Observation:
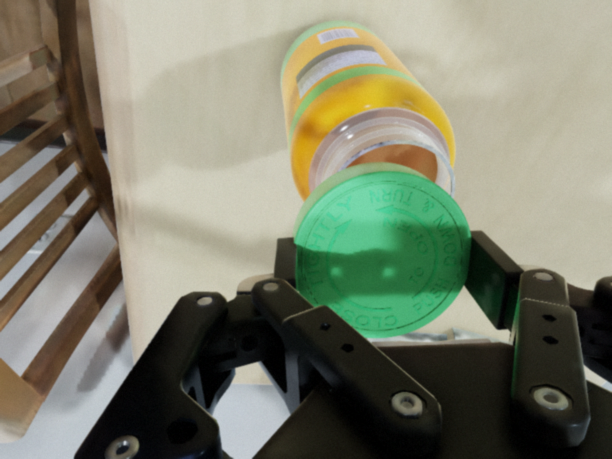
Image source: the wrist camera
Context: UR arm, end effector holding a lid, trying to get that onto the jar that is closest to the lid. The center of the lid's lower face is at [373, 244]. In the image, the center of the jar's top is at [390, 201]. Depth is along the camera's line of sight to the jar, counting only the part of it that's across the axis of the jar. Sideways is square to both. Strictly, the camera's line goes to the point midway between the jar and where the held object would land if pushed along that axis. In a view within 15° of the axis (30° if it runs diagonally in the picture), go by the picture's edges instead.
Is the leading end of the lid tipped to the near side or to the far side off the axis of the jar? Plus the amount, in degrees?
Far side, 19°

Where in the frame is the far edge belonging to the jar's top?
[405, 246]

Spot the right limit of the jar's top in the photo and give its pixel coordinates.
[455, 176]

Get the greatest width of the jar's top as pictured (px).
134 px

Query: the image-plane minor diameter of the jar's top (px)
104 px

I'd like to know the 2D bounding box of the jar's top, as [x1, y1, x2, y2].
[325, 141, 455, 249]

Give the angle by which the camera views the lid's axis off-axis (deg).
23°

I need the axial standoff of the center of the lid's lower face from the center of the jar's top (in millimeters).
25.4 mm

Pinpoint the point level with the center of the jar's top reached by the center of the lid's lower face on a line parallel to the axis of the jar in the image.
[362, 209]

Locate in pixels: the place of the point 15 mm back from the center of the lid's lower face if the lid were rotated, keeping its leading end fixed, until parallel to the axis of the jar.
[381, 268]

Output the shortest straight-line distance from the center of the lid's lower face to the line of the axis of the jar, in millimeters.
13.5 mm
